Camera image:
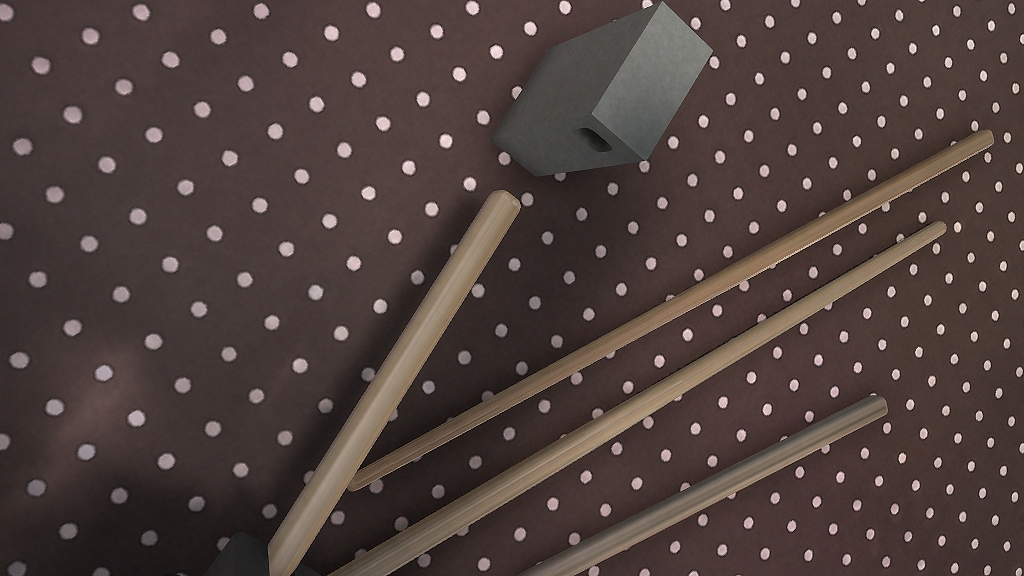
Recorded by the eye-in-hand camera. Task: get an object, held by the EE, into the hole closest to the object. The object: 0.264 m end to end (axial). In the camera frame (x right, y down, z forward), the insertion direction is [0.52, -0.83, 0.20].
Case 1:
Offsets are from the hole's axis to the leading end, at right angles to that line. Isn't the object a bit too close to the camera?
Yes
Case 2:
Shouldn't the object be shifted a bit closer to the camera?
No
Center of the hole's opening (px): (592, 140)
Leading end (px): (509, 195)
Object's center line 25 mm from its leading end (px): (447, 293)
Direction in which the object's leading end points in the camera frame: [0.51, -0.84, 0.20]
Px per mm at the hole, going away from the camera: 1.7
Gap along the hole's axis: 2.2 cm
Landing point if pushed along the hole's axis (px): (560, 114)
